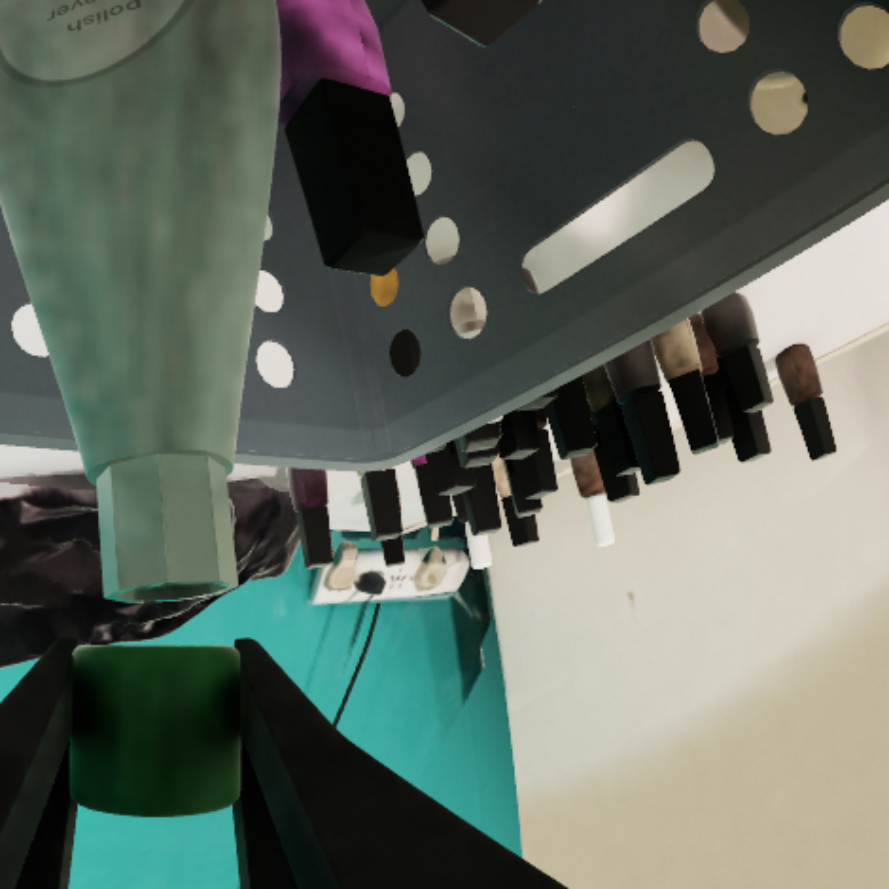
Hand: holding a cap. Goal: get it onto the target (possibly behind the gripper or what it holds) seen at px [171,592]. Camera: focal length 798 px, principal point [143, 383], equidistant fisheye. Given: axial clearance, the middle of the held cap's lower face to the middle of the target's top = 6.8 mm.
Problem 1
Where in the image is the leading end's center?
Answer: [156, 645]
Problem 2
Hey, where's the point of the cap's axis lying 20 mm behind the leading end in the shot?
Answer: [154, 789]
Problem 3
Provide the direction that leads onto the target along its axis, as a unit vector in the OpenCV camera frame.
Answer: [-0.08, -0.92, 0.40]
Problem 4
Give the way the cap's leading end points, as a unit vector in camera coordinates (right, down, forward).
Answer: [0.01, -0.95, 0.33]
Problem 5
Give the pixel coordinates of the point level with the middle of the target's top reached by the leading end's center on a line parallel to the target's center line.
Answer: [152, 596]
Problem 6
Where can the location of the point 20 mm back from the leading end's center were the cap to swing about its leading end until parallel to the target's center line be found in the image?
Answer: [167, 790]
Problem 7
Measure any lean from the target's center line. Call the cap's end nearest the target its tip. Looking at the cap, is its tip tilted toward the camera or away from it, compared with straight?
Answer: toward
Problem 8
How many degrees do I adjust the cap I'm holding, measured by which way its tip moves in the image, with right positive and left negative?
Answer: -5°
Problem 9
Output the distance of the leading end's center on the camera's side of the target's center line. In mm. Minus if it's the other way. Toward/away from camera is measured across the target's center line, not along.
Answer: -2.5
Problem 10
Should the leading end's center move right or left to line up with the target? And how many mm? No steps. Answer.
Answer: Right, 2.6 mm
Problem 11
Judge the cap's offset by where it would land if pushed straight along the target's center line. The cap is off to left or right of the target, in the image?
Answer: Left
